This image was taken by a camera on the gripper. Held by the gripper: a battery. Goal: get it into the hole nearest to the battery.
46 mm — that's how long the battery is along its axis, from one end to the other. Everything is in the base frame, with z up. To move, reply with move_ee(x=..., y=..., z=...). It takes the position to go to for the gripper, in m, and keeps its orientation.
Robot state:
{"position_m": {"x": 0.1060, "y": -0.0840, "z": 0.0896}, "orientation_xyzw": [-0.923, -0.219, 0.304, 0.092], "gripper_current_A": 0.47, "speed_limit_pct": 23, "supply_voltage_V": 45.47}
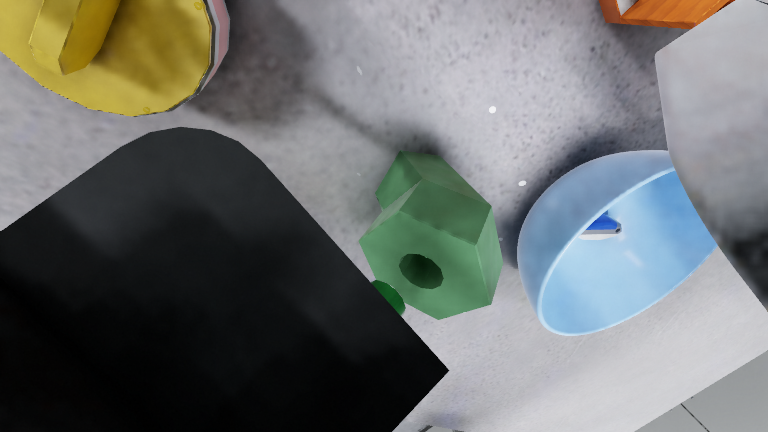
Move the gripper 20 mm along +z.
move_ee(x=0.1060, y=-0.0840, z=0.1096)
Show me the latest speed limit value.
23%
